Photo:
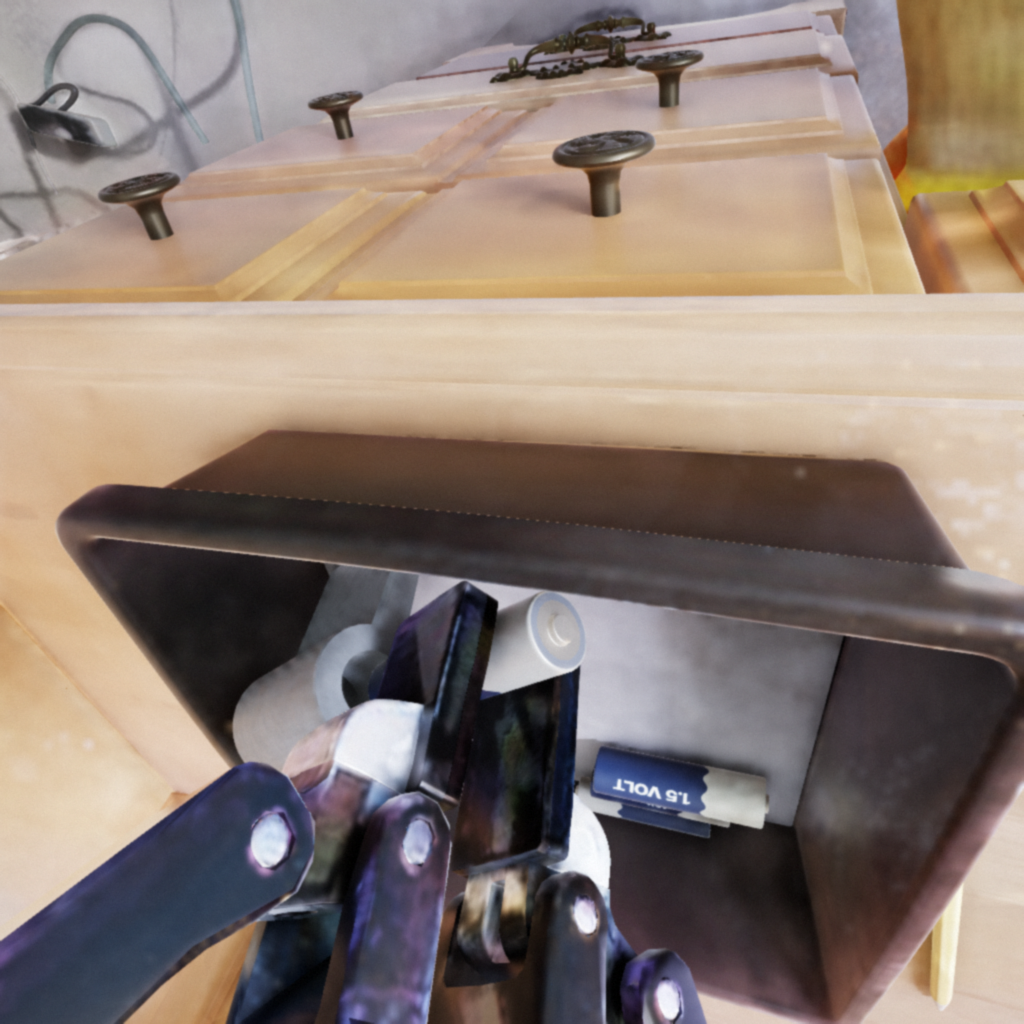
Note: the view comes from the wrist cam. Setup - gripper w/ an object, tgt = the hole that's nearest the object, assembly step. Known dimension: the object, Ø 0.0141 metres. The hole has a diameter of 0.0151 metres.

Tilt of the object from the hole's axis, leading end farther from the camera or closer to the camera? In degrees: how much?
Closer, 0.1 deg
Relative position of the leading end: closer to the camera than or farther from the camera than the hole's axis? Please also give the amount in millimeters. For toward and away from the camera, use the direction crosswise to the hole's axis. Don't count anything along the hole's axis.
Farther, 3.9 mm
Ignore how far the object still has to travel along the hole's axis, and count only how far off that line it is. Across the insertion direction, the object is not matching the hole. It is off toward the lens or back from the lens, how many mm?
Back from the lens, 3.9 mm.
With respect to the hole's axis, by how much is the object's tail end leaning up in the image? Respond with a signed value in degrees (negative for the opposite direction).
-1.4
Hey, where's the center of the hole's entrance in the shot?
(373, 685)
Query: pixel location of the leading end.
(395, 691)
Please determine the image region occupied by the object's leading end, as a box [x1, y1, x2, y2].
[366, 659, 422, 725]
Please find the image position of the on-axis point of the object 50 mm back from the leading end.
(562, 628)
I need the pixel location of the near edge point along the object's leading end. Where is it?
(369, 703)
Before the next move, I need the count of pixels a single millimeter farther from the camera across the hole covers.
4.1
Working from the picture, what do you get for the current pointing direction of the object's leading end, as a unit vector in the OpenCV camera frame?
[-0.67, 0.38, 0.64]
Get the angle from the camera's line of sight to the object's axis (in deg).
35.3 deg
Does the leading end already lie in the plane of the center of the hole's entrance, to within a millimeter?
Yes
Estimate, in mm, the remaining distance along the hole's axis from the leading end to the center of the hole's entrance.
0.9 mm
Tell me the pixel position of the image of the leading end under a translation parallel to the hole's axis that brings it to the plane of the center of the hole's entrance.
(393, 692)
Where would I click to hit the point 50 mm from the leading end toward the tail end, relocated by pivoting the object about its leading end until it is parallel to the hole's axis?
(559, 621)
